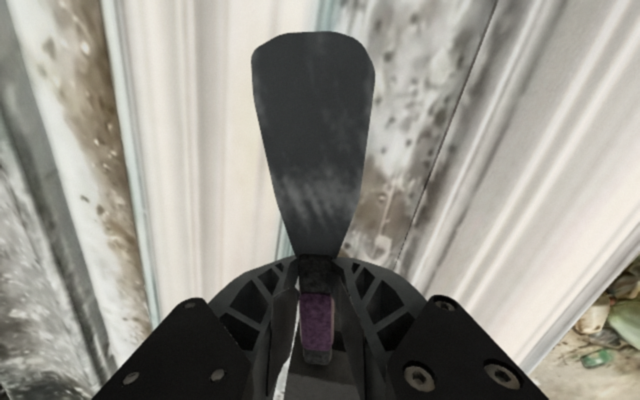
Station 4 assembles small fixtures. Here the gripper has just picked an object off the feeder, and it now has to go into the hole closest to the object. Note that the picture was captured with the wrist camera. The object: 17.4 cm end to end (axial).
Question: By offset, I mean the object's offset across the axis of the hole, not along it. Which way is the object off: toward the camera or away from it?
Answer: Toward the camera, 19.5 mm.

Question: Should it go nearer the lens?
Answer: No

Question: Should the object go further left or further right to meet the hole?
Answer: right

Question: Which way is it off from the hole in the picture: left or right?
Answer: Left

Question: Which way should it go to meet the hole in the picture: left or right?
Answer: Right

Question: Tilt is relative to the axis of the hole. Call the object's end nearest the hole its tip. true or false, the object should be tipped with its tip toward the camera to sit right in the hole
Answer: true

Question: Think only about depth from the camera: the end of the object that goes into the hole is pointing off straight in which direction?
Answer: Away from the camera

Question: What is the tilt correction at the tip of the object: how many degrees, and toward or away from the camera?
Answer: 3° toward the camera

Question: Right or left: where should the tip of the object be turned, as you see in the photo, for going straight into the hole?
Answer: left
